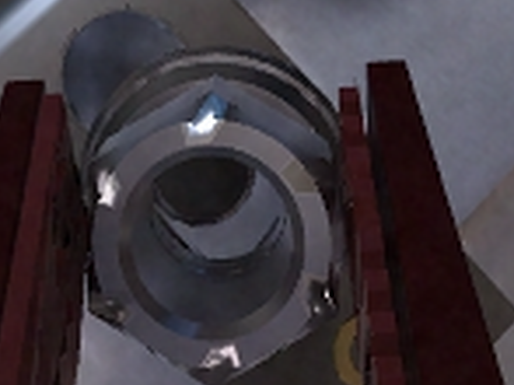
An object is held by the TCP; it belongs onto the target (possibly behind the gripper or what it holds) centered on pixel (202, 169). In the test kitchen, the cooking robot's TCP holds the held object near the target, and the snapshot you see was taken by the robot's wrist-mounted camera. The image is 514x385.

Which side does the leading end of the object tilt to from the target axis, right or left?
Right
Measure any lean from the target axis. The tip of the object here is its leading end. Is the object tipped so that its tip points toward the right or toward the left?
Its tip points toward the right.
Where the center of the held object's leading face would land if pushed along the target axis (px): (203, 168)
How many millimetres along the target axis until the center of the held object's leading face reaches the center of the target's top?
Can't tell exactly from nearly end-on: probably 8 to 26 mm. A side view would settle it.
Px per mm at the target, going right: 7.7
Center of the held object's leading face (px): (219, 188)
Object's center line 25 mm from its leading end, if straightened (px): (246, 221)
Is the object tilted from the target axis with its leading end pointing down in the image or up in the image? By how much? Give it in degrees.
Up, 4°
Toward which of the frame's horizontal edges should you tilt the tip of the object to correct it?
Toward the bottom edge
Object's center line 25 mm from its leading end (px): (210, 242)
